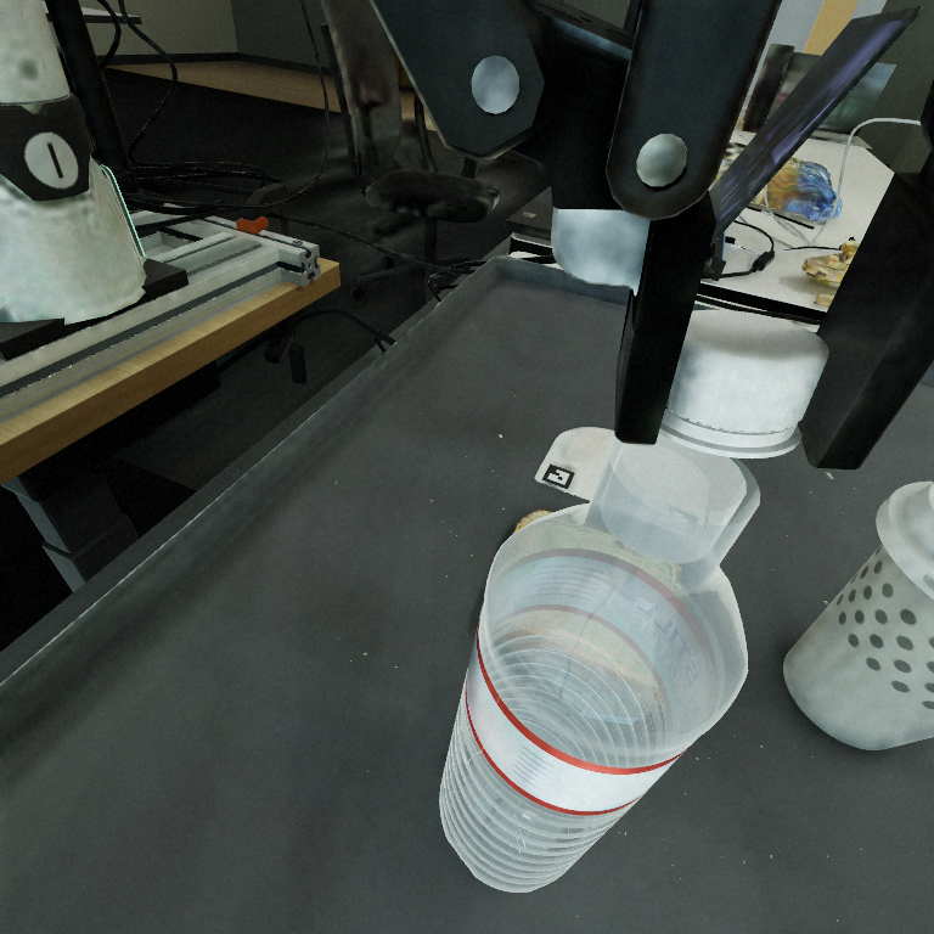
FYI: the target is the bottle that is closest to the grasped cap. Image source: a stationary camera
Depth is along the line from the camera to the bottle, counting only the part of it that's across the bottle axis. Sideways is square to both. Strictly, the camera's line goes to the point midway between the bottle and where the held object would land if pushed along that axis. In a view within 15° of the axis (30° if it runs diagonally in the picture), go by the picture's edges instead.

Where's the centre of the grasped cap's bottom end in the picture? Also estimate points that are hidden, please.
(715, 419)

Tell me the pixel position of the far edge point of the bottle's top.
(697, 436)

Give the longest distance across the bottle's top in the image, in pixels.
133 px

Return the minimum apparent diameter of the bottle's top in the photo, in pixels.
72 px

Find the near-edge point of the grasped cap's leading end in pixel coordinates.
(698, 453)

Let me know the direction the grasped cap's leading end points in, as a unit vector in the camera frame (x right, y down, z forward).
[-0.01, 0.82, 0.57]

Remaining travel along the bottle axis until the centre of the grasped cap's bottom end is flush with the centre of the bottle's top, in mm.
5.6 mm

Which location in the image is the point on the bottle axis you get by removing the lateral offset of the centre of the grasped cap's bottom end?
(694, 441)

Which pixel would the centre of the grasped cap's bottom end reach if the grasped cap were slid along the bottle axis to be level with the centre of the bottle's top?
(703, 443)

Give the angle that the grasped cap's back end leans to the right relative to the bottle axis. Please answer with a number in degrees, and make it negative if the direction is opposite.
-8

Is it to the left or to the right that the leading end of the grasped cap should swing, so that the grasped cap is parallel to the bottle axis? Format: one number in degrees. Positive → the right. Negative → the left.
-8

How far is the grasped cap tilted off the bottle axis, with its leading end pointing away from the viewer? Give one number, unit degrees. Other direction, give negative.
-3

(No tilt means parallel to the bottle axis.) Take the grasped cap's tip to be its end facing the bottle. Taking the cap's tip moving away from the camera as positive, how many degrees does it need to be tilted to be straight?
3°

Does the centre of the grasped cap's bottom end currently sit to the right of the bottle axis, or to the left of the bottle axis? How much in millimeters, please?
Right, 1.5 mm

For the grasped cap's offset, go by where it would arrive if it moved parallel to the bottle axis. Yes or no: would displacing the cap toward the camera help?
Yes

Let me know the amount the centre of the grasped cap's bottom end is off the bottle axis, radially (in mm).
9.6 mm
